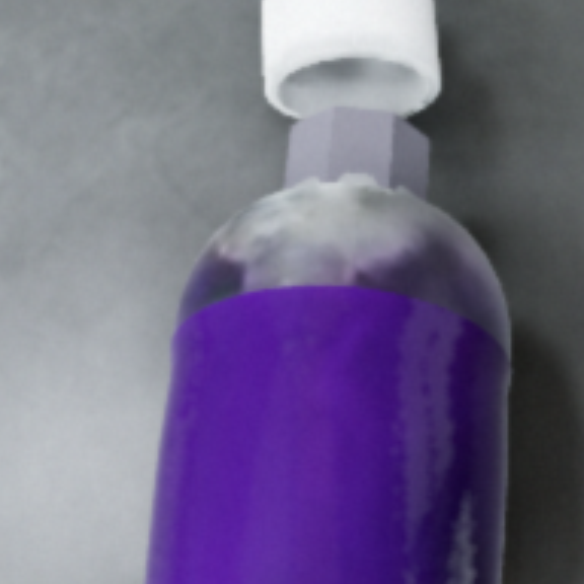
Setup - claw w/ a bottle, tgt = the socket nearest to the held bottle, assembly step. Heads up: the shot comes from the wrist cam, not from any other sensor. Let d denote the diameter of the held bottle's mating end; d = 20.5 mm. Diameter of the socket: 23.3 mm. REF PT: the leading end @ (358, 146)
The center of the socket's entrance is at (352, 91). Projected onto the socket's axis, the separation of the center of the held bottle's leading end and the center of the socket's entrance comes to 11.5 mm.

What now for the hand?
Swing the bottle's tail end 6° right and 11° away from the camera, pivoting on its leading end. Shift the bottle 1.8 mm away from the camera. Then push it straight in.
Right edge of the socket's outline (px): (429, 89)
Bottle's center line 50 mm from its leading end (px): (336, 426)
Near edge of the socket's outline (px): (350, 56)
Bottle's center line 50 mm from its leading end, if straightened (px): (373, 445)
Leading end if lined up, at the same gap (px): (356, 151)
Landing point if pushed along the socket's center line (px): (354, 86)
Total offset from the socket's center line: 1.8 mm
